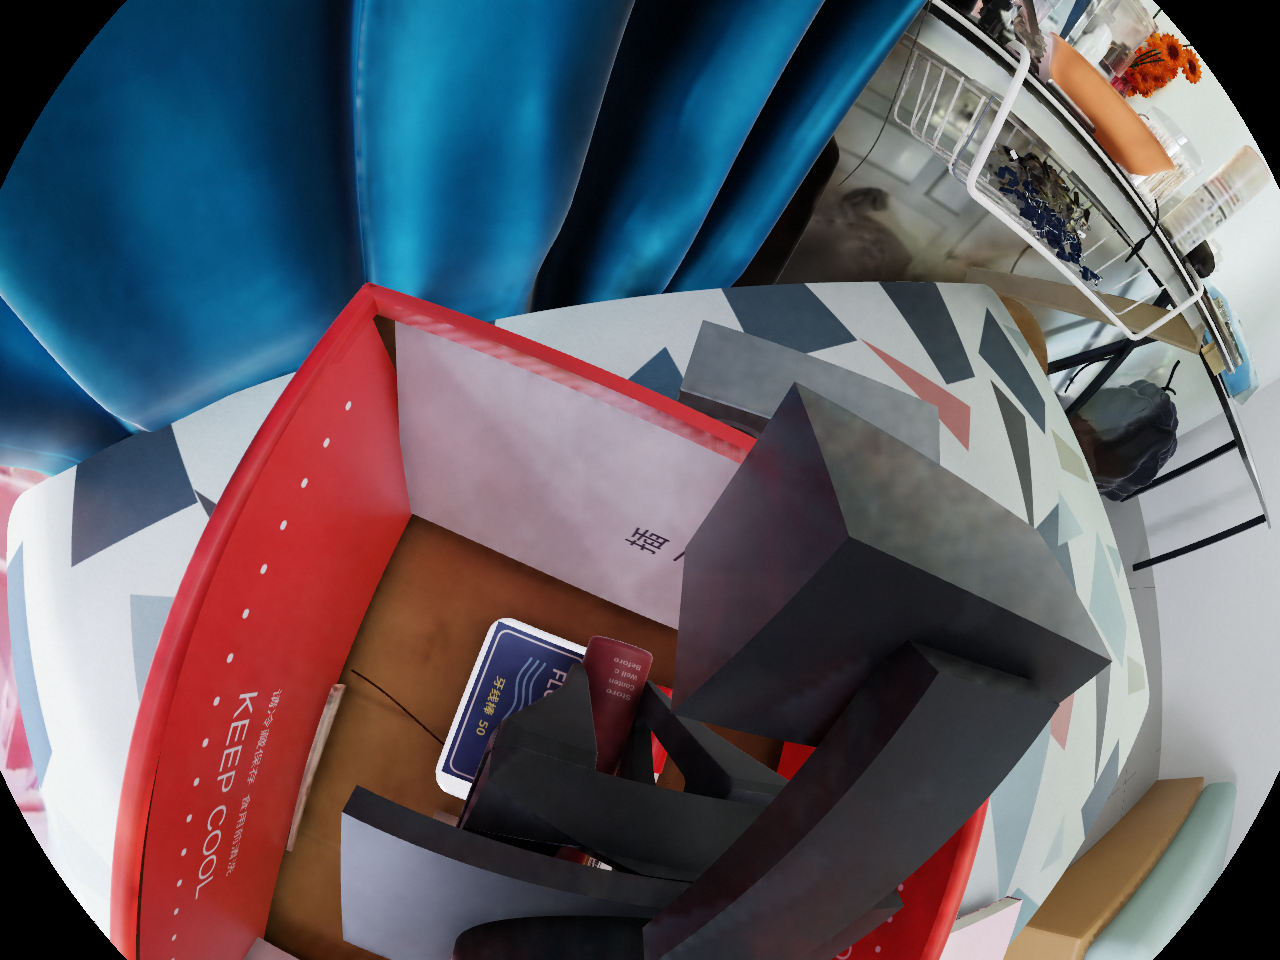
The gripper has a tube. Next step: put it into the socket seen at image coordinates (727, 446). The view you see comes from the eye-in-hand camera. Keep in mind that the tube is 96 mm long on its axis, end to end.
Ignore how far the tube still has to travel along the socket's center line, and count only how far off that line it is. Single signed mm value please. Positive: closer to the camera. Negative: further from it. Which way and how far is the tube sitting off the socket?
-18

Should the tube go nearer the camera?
Yes

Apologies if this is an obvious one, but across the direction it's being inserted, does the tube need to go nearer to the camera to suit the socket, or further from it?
nearer

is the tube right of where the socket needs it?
no

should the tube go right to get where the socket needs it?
yes

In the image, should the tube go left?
No
